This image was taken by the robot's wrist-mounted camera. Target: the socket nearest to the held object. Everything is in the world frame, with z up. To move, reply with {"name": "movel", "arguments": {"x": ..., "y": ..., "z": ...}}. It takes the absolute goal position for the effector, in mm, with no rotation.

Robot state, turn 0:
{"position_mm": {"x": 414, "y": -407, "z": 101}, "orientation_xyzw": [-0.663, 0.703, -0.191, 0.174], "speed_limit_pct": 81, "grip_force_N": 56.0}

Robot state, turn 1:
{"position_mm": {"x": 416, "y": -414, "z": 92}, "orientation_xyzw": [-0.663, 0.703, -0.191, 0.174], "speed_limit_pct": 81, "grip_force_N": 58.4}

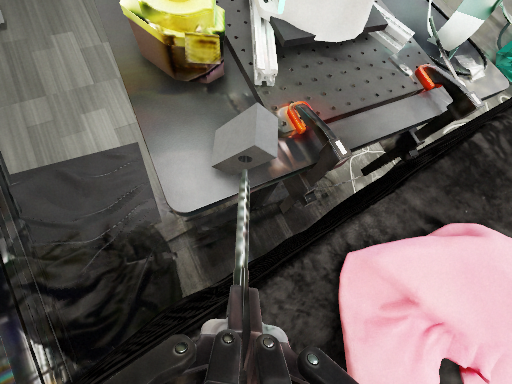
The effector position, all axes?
{"x": 416, "y": -414, "z": 92}
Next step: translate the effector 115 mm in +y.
{"name": "movel", "arguments": {"x": 416, "y": -299, "z": 92}}
